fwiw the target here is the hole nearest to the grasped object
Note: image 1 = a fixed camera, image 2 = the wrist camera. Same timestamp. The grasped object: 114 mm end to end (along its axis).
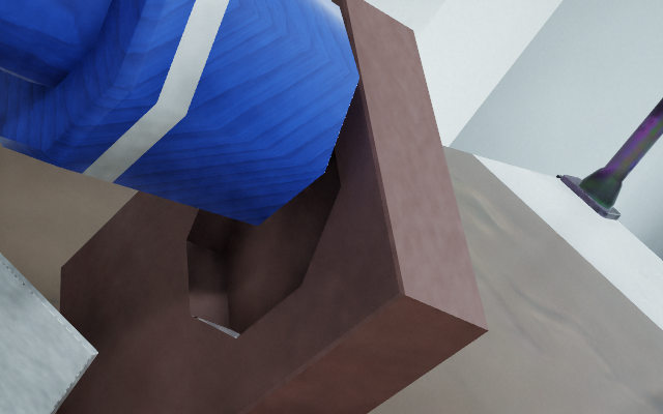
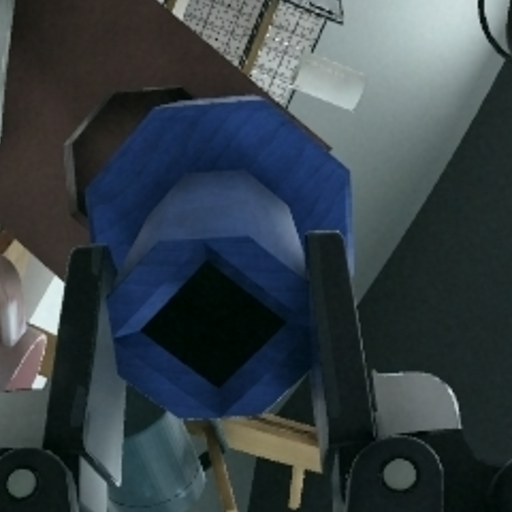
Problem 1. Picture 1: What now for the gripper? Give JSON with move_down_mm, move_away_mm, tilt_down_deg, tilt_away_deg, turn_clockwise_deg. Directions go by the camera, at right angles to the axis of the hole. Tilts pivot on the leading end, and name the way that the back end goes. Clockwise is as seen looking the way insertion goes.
{"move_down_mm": 26.5, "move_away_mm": 1.1, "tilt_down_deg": -1, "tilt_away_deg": 6, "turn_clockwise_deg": 0}

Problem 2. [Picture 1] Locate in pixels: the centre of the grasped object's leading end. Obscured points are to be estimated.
(271, 110)

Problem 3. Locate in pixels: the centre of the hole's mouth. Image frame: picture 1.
(257, 215)

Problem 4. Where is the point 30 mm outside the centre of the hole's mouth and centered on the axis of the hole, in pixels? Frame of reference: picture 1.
(163, 174)

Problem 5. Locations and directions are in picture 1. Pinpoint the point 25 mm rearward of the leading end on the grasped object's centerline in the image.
(196, 74)

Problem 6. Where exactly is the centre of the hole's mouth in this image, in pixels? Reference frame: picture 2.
(150, 175)

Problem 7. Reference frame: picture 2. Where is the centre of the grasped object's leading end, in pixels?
(224, 183)

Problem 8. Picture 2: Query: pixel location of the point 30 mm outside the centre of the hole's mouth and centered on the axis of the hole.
(140, 184)

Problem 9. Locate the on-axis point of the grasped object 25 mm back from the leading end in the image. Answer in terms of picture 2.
(223, 201)

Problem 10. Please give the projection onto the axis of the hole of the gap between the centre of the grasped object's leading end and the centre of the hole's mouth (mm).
10.4

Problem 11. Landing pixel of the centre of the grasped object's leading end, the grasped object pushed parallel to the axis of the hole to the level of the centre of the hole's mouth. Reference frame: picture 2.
(224, 180)

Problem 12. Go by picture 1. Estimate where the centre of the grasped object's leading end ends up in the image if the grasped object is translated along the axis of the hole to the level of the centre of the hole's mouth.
(301, 125)

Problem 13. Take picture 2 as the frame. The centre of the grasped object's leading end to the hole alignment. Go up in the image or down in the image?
Up

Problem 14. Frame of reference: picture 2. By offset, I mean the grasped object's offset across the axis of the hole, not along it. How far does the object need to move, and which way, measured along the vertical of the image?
1.6 mm toward the top
